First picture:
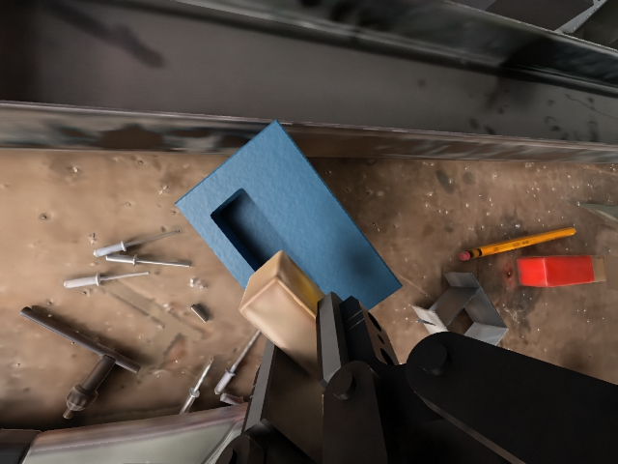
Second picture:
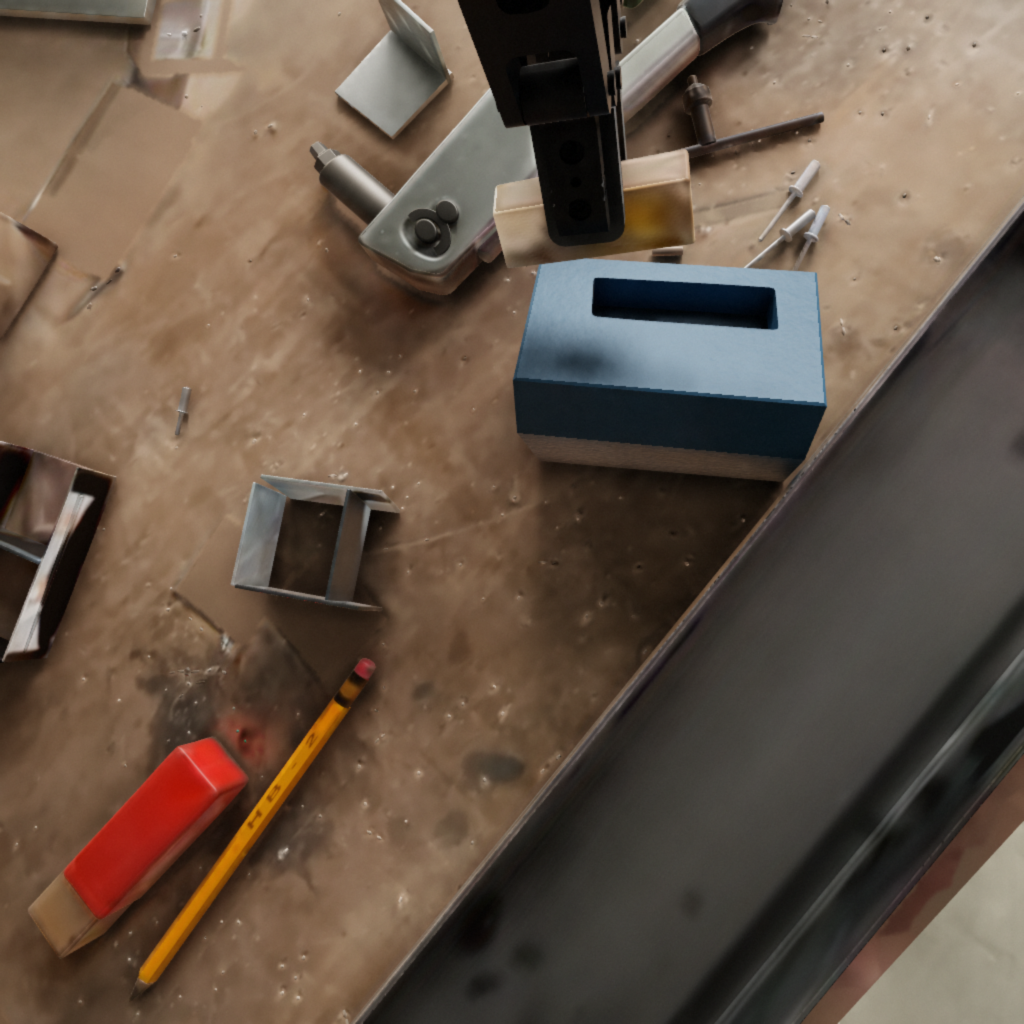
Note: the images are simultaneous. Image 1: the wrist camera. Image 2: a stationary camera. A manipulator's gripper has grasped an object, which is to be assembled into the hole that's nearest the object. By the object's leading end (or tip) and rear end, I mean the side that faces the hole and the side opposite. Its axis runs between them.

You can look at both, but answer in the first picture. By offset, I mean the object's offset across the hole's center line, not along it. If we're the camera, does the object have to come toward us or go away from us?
toward us
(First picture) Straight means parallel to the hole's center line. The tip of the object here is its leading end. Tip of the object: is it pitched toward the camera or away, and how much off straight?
Toward, 10°
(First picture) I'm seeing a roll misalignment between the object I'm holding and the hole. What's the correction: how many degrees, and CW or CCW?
2° CW
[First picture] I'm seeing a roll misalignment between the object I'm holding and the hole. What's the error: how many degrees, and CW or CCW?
2° CCW
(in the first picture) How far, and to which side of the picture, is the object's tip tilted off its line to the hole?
7° to the left
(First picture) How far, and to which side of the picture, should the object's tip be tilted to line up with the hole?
7° to the right
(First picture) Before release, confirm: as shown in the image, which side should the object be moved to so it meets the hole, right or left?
Left
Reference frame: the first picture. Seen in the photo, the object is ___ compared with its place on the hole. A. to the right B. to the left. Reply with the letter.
A
